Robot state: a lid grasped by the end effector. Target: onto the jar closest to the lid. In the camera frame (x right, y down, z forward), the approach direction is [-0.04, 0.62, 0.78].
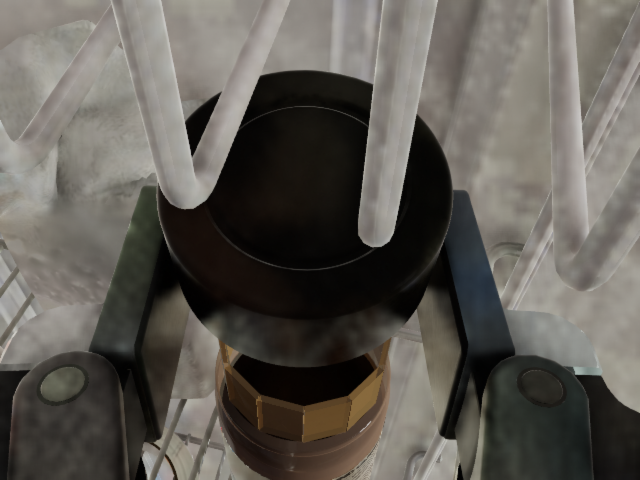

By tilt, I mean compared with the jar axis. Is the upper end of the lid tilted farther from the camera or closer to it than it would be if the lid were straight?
closer
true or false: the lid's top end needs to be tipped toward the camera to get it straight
false
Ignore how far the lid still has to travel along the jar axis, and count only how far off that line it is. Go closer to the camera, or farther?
Farther.
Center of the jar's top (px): (304, 329)
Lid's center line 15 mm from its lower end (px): (307, 193)
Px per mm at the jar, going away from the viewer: 3.9
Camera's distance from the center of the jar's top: 14.4 cm
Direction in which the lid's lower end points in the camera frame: [-0.04, 0.51, 0.86]
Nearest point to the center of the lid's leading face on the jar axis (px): (308, 222)
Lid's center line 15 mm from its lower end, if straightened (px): (306, 182)
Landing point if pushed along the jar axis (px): (301, 348)
